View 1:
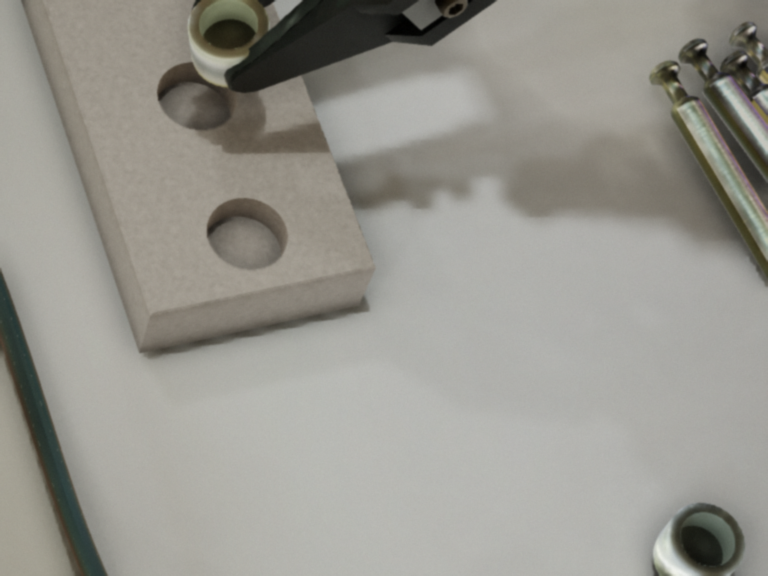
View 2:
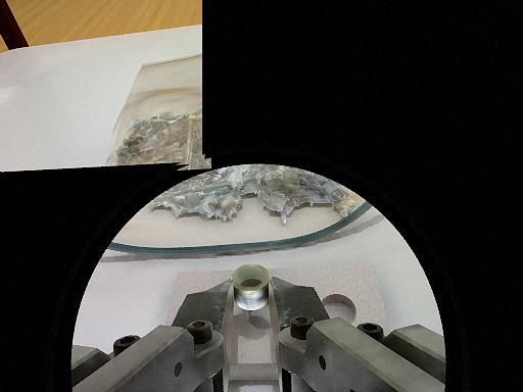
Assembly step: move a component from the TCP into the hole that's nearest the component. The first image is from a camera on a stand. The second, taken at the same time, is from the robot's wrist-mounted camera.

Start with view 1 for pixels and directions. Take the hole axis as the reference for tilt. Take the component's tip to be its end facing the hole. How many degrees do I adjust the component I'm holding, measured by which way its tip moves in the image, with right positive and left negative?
-10.8°
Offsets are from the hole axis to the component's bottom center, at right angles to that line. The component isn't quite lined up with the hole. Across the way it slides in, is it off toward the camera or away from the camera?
toward
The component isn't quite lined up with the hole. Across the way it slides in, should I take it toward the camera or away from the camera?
away
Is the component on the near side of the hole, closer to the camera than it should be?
Yes
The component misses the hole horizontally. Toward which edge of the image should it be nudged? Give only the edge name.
left
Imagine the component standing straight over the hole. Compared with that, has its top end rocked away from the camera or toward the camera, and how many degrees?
Toward the camera, 4.4 degrees.
